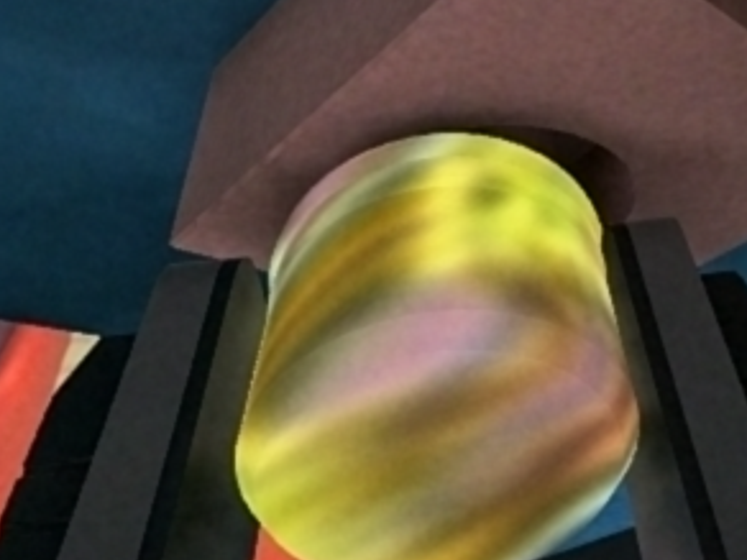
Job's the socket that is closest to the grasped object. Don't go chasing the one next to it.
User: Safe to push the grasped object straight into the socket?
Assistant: No. Tilt the grasped object's back end 20° away from the viewer, pivoting on its leading end. Shift the grasped object 0.54 cm to the right and 0.59 cm away from the viewer. Then guide it straight in.
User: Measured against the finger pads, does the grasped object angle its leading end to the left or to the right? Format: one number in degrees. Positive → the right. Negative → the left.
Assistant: 1
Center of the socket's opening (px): (486, 214)
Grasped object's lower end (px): (440, 264)
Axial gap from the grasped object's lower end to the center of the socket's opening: 0.89 cm
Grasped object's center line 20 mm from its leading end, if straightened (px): (443, 476)
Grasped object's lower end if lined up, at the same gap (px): (490, 285)
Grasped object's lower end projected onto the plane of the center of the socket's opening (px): (440, 192)
